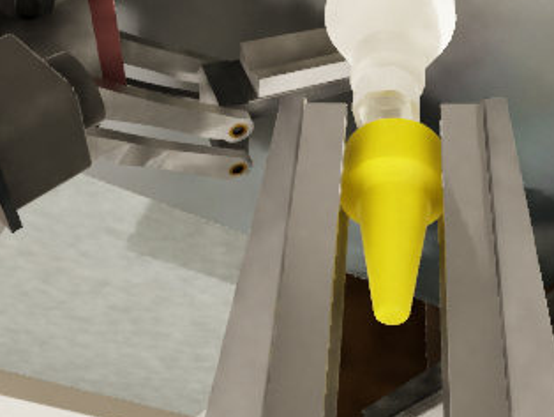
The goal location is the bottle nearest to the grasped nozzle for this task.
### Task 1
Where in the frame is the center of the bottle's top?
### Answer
(386, 114)
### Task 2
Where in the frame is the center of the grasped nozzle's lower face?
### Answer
(394, 154)
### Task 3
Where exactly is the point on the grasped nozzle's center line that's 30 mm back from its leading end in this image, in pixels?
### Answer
(392, 292)
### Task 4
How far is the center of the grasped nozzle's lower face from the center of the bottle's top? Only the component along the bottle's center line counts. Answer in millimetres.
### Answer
16 mm
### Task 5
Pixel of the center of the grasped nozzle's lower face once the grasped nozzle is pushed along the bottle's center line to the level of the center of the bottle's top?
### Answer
(395, 98)
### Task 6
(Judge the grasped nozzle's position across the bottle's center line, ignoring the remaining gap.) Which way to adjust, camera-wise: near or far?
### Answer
Far.
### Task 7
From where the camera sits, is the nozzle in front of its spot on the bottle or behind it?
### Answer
in front
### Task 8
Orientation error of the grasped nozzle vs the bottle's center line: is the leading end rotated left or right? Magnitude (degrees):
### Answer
Left, 0.1°
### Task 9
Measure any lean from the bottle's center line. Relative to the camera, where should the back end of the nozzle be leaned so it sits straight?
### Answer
Away from the camera
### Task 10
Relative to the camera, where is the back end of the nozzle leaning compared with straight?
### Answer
Toward the camera
